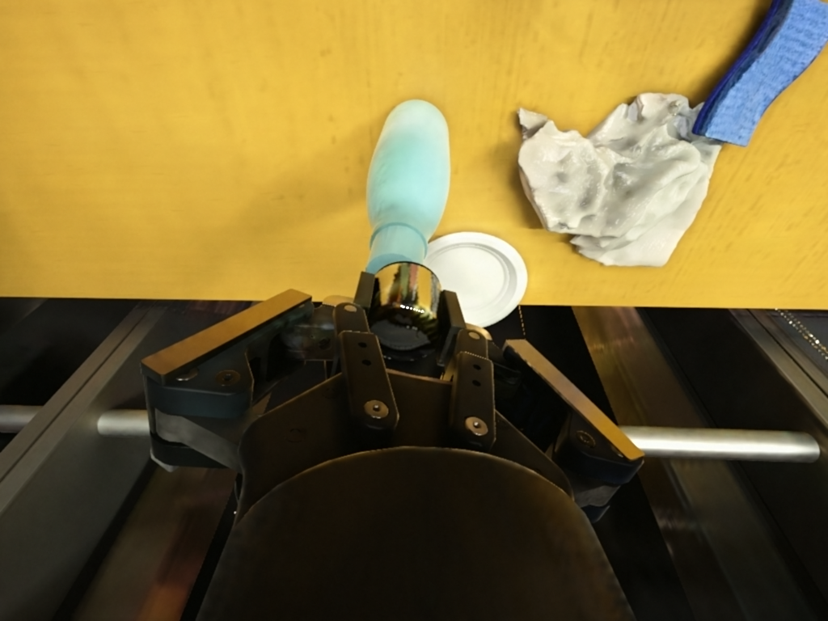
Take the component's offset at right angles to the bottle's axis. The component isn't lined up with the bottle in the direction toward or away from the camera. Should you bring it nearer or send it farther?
Farther
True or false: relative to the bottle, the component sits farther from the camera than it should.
False
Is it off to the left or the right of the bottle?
right
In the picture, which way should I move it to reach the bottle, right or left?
left
